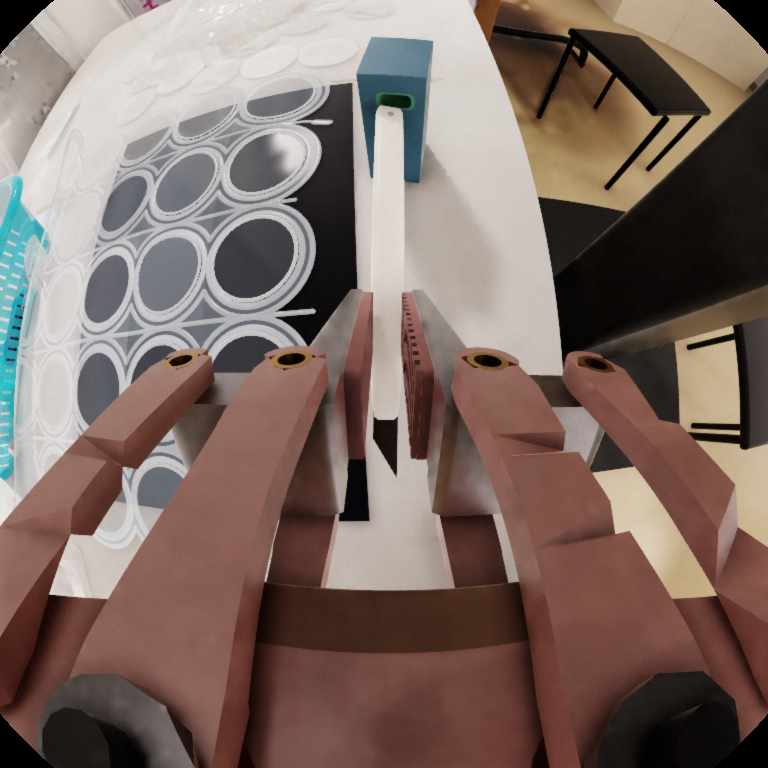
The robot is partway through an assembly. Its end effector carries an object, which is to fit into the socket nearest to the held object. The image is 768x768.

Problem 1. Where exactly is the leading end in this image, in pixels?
(389, 109)
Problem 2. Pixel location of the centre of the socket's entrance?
(395, 101)
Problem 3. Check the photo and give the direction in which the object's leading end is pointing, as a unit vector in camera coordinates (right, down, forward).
[0.01, -1.00, 0.09]
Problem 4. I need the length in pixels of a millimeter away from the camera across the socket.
1.5
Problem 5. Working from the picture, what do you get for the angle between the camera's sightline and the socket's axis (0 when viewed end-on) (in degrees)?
40°
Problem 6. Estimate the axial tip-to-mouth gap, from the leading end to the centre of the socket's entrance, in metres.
0.0035 m
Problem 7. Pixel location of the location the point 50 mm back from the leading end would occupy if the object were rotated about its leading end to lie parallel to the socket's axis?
(370, 189)
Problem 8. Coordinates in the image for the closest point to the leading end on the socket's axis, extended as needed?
(394, 105)
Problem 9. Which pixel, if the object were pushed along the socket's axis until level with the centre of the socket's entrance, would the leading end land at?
(390, 104)
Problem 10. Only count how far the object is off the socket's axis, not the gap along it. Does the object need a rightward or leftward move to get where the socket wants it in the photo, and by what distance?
Rightward, 1.7 mm
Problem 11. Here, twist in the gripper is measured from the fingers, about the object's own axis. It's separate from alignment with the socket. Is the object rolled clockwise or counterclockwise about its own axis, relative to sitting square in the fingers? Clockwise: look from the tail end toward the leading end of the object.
clockwise
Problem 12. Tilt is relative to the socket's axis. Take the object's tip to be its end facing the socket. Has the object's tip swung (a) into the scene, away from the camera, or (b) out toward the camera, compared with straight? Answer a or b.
a
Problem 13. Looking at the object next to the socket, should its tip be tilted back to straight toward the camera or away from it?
Its tip should be tilted back toward the camera.
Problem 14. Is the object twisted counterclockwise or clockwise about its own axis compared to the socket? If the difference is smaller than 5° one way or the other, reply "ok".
clockwise
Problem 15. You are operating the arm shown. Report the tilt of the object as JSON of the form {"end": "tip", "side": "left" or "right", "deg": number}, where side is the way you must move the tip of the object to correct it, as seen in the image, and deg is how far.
{"end": "tip", "side": "right", "deg": 8}
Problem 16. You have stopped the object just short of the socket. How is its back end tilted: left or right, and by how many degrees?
Right, 8°
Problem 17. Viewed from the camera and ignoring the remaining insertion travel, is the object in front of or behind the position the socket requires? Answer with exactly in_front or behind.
behind
